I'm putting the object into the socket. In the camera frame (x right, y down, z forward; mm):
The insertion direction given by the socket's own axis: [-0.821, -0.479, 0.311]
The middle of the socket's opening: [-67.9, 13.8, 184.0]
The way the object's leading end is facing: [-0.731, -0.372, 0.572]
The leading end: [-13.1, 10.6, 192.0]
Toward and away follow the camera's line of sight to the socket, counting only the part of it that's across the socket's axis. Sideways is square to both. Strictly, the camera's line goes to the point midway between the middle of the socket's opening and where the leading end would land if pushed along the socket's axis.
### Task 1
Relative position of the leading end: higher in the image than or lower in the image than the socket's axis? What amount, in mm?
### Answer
higher, 33.8 mm

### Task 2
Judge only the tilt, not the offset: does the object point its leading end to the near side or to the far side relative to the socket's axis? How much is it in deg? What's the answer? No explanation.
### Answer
far side, 17 degrees

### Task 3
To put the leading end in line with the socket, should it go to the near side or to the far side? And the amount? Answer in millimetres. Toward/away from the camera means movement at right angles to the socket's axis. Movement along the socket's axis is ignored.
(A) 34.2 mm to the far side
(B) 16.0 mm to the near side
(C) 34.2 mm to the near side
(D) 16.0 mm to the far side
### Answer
B
